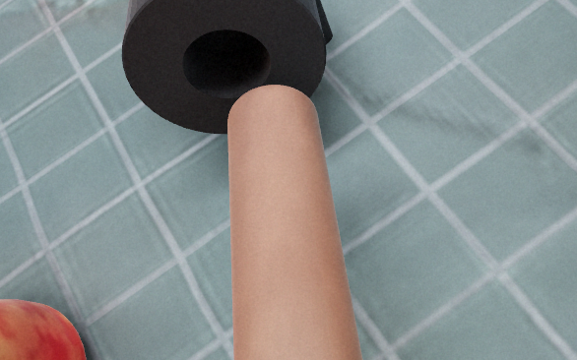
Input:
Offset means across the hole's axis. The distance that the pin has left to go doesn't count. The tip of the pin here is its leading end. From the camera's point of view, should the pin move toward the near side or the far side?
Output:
Toward the far side.
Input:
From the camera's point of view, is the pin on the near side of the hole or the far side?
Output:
The near side.
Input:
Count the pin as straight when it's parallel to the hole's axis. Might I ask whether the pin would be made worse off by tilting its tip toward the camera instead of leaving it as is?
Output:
No
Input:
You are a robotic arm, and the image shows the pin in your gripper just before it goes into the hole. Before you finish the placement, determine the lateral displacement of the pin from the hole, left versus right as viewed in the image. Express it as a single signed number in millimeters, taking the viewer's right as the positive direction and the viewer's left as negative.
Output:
+12.6 mm
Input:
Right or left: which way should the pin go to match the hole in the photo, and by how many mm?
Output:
Left, 12.6 mm
